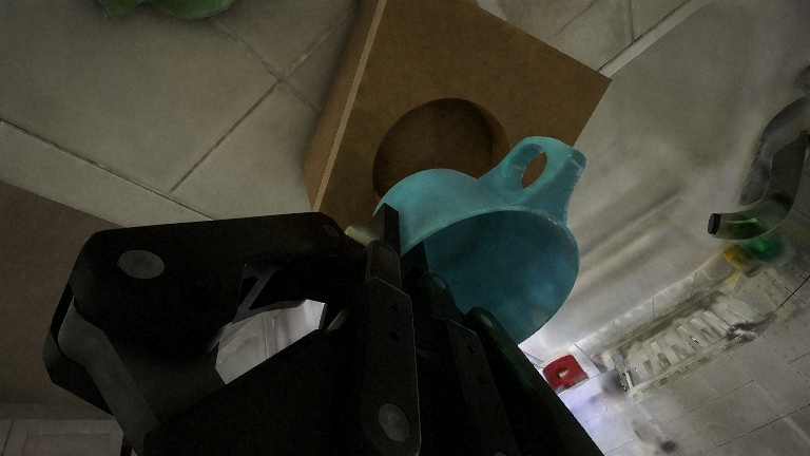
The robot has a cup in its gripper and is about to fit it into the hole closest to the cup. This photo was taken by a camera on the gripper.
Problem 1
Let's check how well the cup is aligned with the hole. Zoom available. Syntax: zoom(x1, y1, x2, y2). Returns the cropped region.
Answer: zoom(250, 30, 570, 350)
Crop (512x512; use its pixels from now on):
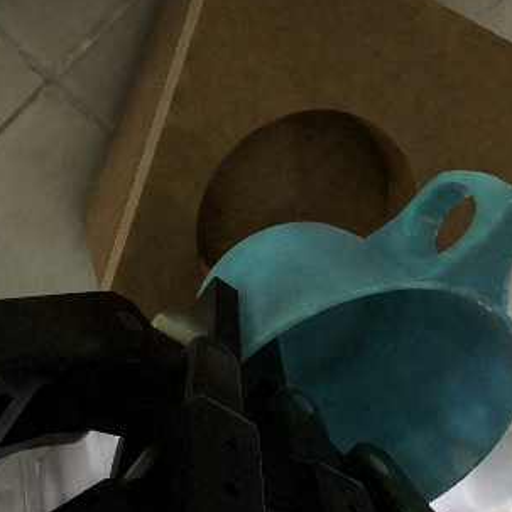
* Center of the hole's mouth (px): (310, 230)
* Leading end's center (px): (287, 304)
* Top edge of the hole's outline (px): (316, 109)
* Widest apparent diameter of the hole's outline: 234 px
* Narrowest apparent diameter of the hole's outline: 206 px
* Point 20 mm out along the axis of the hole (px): (328, 251)
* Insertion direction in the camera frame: [-0.19, -0.47, 0.86]
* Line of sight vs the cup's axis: 40 degrees
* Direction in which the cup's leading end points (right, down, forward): [-0.25, -0.59, 0.77]
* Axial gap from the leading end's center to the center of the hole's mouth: 9.2 mm
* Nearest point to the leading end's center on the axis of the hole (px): (318, 239)
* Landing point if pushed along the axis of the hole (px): (280, 293)

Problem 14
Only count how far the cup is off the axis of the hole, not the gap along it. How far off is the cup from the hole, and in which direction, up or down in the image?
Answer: 23.8 mm down

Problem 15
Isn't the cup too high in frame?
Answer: No

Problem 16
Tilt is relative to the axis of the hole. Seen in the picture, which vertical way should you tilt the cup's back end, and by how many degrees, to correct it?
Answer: Up, 8°

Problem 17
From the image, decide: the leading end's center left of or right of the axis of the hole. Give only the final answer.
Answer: Left

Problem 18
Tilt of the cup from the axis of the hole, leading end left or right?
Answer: Left
